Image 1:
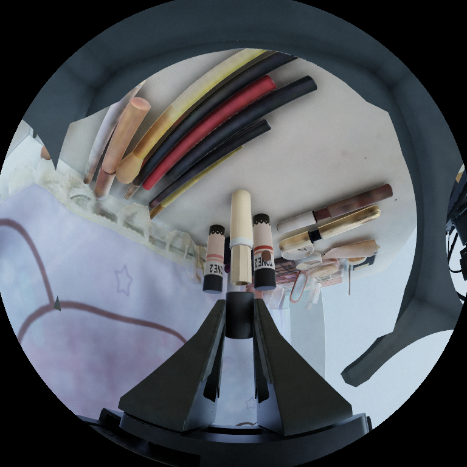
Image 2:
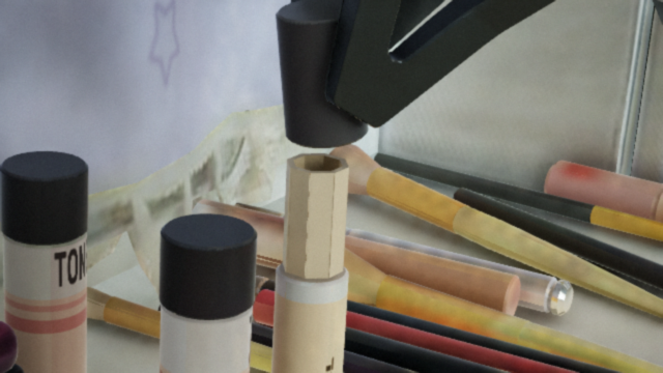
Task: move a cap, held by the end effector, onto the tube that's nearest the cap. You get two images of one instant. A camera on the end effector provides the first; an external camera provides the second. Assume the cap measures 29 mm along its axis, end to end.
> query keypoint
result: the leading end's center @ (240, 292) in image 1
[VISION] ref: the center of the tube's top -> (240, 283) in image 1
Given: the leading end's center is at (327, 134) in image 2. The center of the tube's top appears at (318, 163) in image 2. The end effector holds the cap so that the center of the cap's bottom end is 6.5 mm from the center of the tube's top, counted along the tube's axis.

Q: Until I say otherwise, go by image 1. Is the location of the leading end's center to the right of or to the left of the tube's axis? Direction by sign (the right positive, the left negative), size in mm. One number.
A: -0.4
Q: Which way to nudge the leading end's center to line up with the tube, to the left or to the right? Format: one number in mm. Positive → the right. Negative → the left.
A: 0.4
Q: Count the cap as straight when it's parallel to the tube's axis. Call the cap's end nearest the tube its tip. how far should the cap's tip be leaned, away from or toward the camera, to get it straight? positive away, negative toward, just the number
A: +7.6°
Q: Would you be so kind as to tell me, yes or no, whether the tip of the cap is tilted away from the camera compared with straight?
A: No
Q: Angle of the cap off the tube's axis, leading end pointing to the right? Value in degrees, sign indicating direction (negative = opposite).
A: 0.3
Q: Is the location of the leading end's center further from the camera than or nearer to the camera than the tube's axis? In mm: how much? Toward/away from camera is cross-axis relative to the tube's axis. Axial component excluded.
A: Nearer, 2.1 mm
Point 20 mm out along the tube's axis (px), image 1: (240, 313)
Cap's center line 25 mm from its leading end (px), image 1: (239, 330)
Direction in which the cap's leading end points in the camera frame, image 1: [0.02, -0.91, 0.40]
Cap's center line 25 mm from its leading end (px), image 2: (319, 26)
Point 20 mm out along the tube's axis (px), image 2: (322, 77)
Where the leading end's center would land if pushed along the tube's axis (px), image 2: (325, 161)
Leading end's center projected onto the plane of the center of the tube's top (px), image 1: (240, 282)
